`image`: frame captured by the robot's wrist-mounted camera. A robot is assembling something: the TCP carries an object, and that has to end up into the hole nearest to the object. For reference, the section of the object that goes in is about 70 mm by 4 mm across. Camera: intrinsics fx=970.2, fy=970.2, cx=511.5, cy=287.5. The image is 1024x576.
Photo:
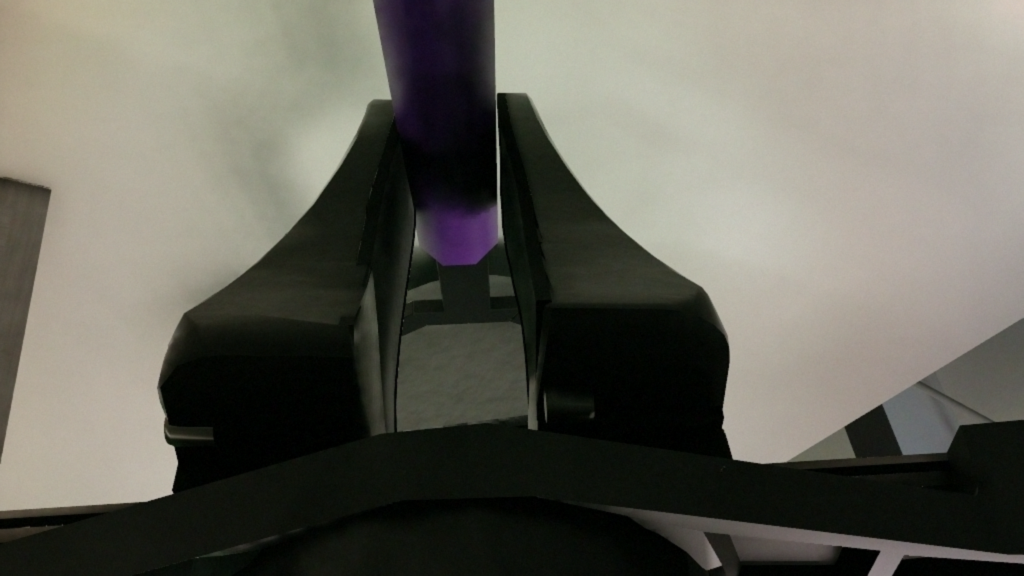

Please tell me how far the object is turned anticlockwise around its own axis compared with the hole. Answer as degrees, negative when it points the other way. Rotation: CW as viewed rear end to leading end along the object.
-5

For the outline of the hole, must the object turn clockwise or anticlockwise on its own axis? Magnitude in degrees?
Anticlockwise, 5°

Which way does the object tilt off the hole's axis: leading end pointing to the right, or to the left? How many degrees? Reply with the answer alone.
Right, 1°

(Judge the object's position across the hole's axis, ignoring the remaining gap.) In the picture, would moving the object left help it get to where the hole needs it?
No

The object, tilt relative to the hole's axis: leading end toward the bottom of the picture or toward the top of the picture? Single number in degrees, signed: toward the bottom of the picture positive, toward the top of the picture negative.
1

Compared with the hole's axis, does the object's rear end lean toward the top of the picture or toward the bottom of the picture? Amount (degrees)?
Up, 1°

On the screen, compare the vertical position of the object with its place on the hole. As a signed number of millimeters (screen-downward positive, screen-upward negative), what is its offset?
-13 mm

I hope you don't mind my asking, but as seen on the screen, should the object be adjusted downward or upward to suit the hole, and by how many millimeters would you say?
Downward, 13 mm
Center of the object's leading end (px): (475, 390)
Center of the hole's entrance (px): (481, 431)
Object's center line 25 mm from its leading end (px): (473, 365)
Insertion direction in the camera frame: [-0.02, 0.37, 0.93]
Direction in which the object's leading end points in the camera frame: [-0.01, 0.39, 0.92]
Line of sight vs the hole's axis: 13°

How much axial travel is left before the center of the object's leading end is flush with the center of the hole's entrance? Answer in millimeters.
Can't tell exactly when looking along the axis: probably 0 to 26 mm. A look from the side would help.
